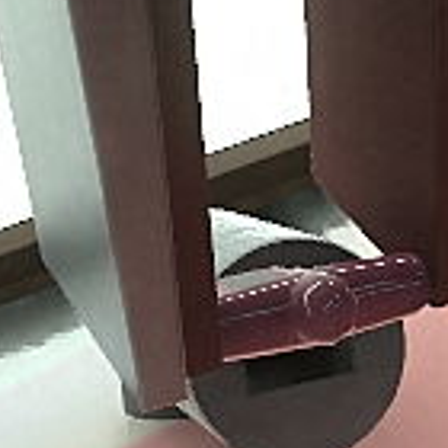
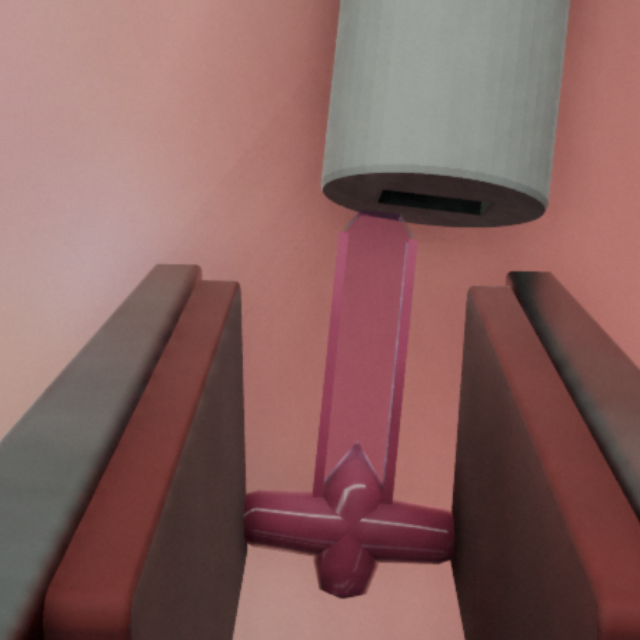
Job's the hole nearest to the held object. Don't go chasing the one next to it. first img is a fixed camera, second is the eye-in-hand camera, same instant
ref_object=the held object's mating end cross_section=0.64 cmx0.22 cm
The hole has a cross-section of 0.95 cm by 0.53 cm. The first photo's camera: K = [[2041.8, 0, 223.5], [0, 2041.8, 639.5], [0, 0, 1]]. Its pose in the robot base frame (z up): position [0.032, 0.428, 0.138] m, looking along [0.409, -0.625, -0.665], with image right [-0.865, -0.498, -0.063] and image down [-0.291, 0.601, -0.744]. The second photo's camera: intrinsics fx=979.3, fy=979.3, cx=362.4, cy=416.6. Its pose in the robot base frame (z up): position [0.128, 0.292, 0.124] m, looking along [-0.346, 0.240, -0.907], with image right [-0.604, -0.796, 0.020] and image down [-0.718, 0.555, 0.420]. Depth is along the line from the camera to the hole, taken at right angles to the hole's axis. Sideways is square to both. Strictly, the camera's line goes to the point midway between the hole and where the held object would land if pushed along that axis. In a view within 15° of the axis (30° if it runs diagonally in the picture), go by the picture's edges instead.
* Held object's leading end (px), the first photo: (236, 287)
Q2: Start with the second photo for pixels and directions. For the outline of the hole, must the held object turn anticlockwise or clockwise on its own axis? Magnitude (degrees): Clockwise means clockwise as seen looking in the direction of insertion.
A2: Clockwise, 2°
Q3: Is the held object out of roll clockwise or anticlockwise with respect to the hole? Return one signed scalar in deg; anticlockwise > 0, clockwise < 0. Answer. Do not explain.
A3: 2
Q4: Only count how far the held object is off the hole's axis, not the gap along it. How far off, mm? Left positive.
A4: 4.4 mm
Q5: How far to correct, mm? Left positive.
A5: -4.4 mm
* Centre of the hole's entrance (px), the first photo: (297, 353)
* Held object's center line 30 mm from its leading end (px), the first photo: (329, 311)
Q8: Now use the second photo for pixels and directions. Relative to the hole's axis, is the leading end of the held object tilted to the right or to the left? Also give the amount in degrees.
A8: Left, 1°
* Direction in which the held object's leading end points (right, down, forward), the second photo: [0.10, -0.99, 0.04]
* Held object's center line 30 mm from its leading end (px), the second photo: (343, 582)
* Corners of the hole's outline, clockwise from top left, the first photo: (240, 334), (344, 312), (353, 371), (251, 394)
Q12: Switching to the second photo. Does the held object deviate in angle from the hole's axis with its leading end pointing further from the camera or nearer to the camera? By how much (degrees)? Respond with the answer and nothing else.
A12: Further, 2°
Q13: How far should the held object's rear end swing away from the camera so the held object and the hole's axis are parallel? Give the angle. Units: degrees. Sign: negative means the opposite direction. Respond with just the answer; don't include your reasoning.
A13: 2
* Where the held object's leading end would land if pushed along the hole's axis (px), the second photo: (384, 176)
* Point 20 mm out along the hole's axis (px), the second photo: (409, 425)
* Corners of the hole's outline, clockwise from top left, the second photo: (382, 189), (491, 202), (480, 215), (377, 202)
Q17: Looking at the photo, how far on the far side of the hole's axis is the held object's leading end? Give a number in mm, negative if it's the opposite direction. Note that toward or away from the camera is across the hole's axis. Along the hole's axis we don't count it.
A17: -7.7
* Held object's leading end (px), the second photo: (380, 214)
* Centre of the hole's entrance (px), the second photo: (433, 202)
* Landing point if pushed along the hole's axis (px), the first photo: (228, 283)
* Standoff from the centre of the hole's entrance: 3.2 mm
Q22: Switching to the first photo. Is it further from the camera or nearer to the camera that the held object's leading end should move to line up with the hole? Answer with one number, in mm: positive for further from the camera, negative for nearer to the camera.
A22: 8.3
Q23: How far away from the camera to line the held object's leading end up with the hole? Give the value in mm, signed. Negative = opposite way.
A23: 8.3
